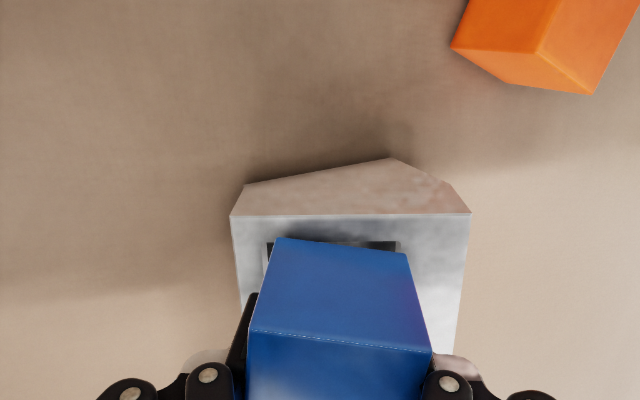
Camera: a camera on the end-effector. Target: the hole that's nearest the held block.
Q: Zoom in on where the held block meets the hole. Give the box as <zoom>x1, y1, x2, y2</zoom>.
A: <zoom>230, 120, 510, 400</zoom>
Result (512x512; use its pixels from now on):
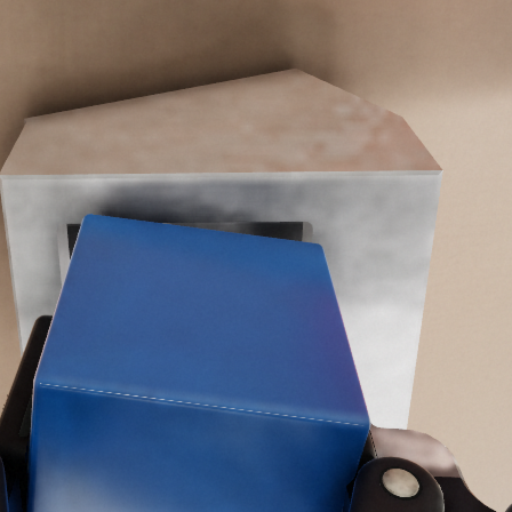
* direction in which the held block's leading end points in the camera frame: [0.05, -0.41, 0.91]
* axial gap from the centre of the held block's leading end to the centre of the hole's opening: 2.7 mm

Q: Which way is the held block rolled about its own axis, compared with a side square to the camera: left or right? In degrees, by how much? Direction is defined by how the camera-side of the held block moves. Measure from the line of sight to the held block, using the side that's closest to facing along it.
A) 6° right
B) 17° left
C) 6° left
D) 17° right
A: A
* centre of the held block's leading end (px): [188, 323]
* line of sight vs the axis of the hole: 37°
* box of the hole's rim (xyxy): [55, 221, 313, 420]

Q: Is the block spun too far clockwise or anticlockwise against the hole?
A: clockwise

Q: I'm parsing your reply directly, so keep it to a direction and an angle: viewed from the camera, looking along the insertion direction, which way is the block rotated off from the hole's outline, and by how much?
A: clockwise 8°
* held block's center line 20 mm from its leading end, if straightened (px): [188, 388]

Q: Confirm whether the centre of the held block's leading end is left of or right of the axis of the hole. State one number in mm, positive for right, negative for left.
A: +0.6
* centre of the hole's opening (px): [185, 328]

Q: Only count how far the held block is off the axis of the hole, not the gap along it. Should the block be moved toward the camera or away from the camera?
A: away from the camera

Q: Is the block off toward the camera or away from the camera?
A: toward the camera

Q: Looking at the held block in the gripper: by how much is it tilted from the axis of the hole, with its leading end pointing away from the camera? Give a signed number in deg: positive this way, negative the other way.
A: -1
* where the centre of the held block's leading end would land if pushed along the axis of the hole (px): [188, 315]
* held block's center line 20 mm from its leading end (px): [185, 388]
